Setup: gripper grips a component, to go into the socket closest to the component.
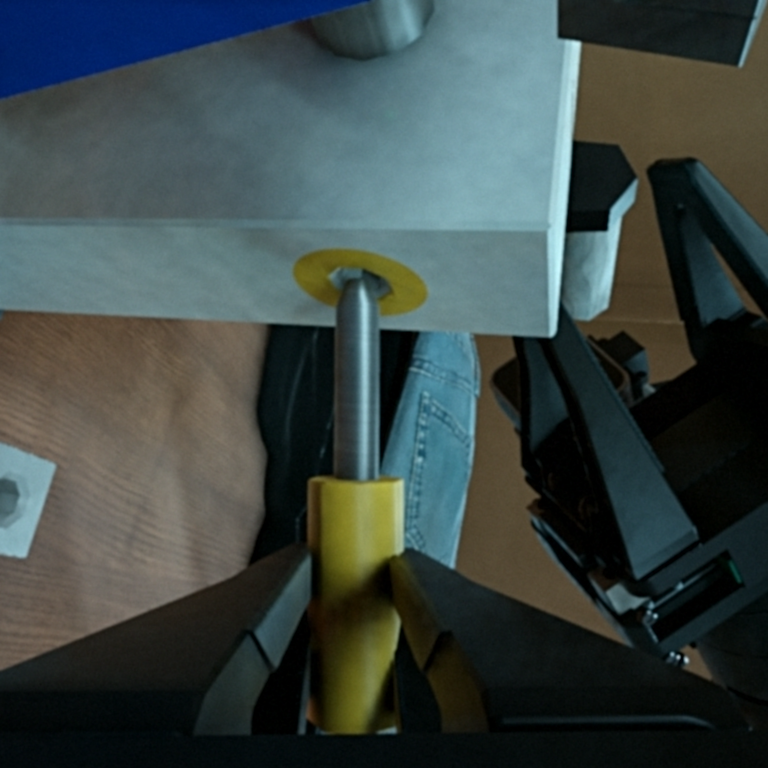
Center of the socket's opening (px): (360, 284)
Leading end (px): (357, 279)
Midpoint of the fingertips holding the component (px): (353, 586)
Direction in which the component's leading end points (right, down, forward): [0.00, -1.00, 0.05]
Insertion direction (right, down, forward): [0.16, -0.93, 0.32]
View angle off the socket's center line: 64°
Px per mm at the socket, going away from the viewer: 2.4
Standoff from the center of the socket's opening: 1.3 mm
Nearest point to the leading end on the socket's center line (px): (359, 290)
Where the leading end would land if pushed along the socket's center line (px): (358, 273)
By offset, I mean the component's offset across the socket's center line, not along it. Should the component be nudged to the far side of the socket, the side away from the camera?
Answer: Yes
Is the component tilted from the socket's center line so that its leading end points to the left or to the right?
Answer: Left
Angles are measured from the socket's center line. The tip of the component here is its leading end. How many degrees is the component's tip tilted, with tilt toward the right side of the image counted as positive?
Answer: -10°
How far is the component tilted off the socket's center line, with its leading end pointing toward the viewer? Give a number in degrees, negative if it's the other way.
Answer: +15
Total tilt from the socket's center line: 18°
